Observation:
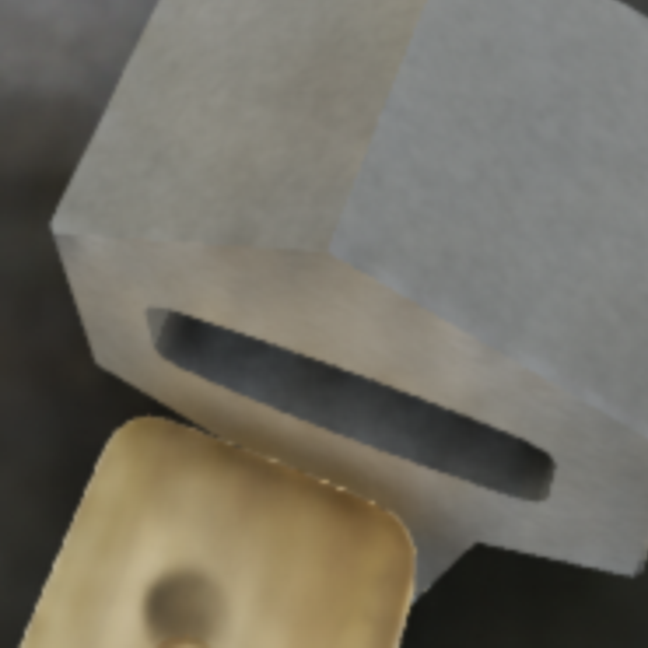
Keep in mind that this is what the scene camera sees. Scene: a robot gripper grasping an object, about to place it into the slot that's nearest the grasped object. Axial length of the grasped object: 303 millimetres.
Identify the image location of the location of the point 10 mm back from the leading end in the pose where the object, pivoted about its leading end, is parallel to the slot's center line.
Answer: x=226, y=580

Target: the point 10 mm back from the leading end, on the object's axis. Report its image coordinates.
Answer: x=228, y=581

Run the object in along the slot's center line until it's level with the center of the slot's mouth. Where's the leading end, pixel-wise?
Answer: x=273, y=458

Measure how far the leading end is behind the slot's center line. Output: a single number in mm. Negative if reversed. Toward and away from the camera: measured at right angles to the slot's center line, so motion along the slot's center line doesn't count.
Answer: 18.3

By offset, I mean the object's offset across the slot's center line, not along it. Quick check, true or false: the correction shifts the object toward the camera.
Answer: True

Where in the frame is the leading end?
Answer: x=269, y=468

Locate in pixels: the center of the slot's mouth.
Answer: x=337, y=401

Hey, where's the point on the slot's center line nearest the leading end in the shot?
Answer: x=333, y=413
